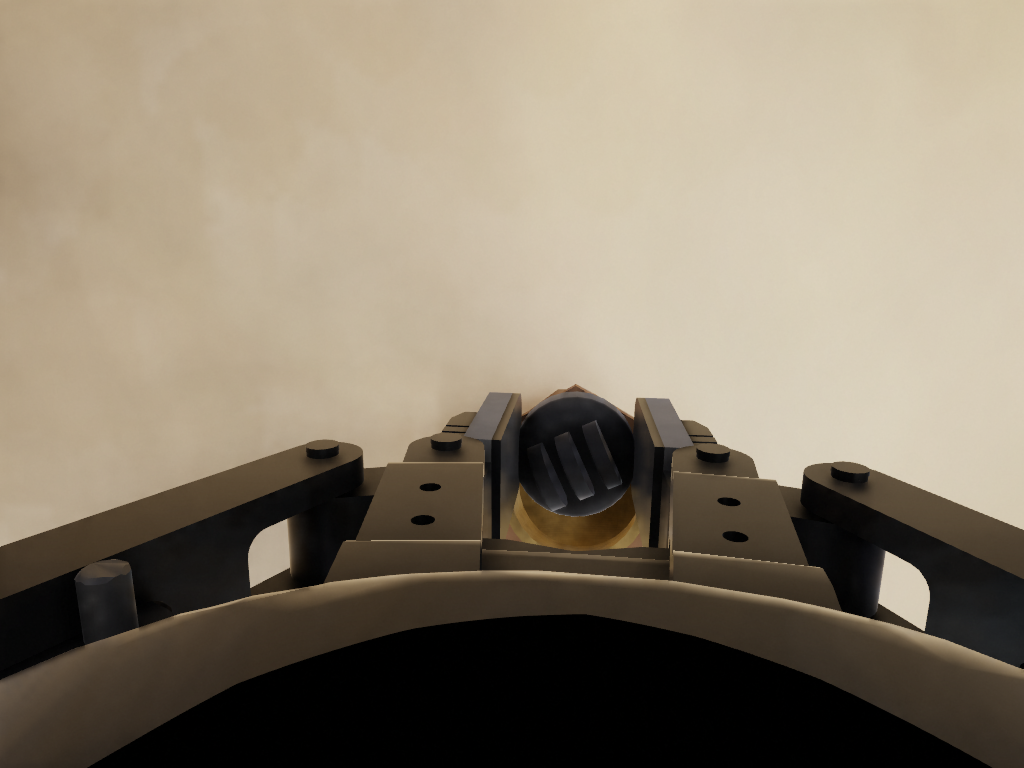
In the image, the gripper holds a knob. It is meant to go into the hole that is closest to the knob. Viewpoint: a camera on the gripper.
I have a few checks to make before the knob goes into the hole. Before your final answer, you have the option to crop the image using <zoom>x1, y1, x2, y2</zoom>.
<zoom>390, 290, 730, 630</zoom>
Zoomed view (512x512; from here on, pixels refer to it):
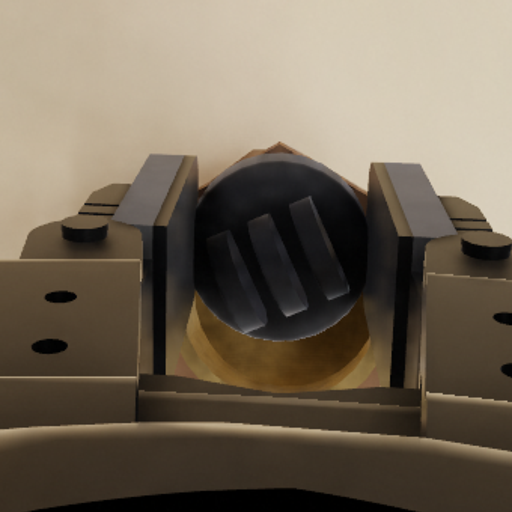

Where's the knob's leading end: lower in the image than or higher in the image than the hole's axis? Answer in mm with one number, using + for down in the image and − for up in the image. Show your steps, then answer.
Leading end at [278, 238], hole at [278, 300]
Gap along the axis ≈ 4.1 mm
Pushed straight in, it lands at [281, 237]
Its miss has a component of 63.4 px up in the image
Scale that way ≈ 6.46 px/mm
Offset = 63.4 / 6.46 = 9.8 mm
Final answer: -9.8

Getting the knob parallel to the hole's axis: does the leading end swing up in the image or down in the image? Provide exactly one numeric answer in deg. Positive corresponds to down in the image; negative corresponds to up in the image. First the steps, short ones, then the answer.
Leading end at [278, 238]
20 mm back along its center line: [277, 277]
If it were straight, that would be at [264, 245]
The difference has a component of 32.3 px down in the image
At about 7.54 px/mm, that's 32.3 / 7.54 = 4.3 mm
Its tail end leans asin(4.3 / 20) = 12° that way, so its leading end points up in the image
Final answer: 12

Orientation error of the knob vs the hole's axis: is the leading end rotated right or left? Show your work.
Leading end at [278, 238]
20 mm back along its center line: [277, 277]
If it were straight, that would be at [264, 245]
The difference has a component of 12.5 px right
At about 7.5 px/mm, that's 12.5 / 7.5 = 1.7 mm
Its tail end leans asin(1.7 / 20) = 5° that way, so its leading end points left
Final answer: left
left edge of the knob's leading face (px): [190, 239]
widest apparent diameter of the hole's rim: 202 px
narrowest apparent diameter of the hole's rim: 195 px
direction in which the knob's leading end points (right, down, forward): [0.10, -0.17, 0.98]
